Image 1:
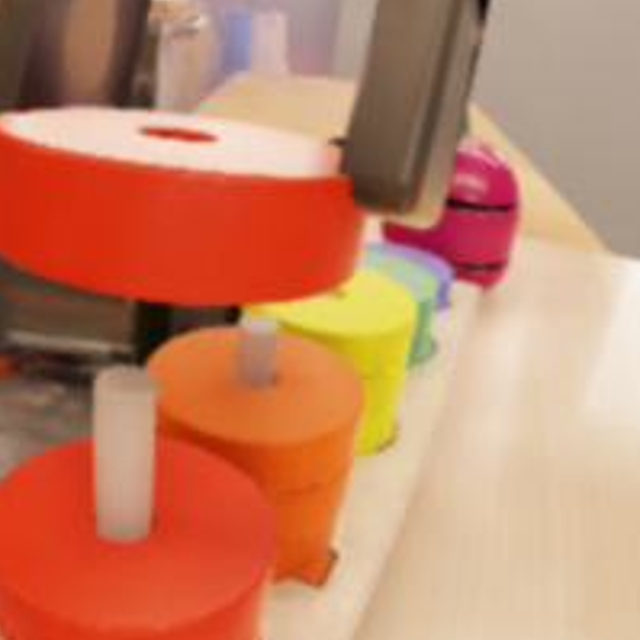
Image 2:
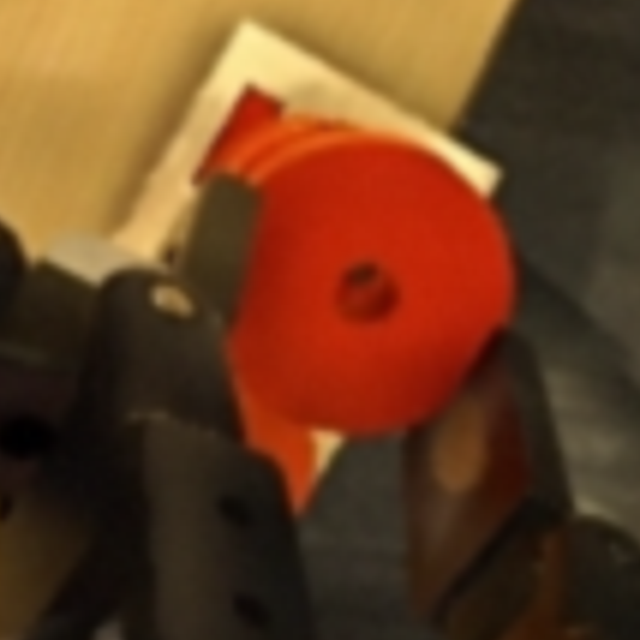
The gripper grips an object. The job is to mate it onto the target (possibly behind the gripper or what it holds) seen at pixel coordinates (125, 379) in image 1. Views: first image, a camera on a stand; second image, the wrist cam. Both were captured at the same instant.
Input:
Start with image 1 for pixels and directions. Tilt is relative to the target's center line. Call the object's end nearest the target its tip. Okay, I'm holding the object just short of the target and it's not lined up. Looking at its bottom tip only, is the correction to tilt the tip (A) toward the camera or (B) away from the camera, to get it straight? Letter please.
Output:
B
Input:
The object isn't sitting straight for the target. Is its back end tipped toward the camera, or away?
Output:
Away
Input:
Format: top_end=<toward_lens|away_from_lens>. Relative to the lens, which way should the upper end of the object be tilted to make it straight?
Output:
top_end=toward_lens
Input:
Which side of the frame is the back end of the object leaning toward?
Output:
Right
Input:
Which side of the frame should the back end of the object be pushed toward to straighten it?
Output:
Left
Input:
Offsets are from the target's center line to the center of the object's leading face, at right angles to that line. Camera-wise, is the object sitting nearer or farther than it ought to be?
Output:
nearer
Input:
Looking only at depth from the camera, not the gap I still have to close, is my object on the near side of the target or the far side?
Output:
It's on the near side.
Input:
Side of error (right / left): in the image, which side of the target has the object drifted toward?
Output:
Right
